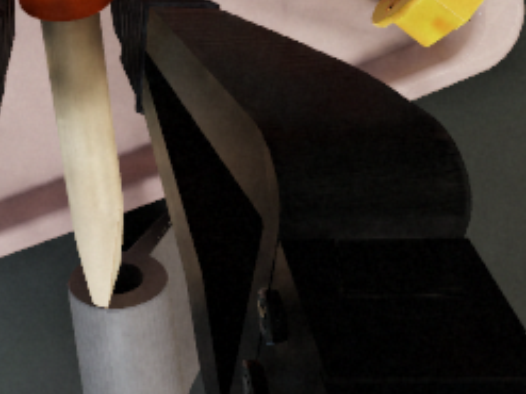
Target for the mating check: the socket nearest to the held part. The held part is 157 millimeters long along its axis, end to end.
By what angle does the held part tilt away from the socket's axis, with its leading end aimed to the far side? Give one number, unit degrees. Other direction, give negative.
18
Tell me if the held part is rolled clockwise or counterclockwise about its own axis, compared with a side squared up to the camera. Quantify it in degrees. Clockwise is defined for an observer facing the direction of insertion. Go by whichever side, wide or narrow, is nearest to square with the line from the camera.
Clockwise, 21°
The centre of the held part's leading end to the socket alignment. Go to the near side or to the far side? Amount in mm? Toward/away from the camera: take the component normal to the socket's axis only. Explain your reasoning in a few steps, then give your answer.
Leading end at [107, 284], socket at [117, 278]
Gap along the axis ≈ 3.7 mm
Pushed straight in, it lands at [109, 299]
Its miss has a component of 20.3 px to the near side
Scale that way ≈ 2.41 px/mm
Offset = 20.3 / 2.41 = 8.4 mm
Final answer: Far side, 8.4 mm
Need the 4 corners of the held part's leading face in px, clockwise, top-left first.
[106, 261], [121, 264], [108, 309], [92, 306]
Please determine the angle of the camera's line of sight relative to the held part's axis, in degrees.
41°
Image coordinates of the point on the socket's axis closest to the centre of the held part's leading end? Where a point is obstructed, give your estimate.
[115, 263]
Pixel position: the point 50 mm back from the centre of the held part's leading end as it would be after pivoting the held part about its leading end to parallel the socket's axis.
[77, 79]
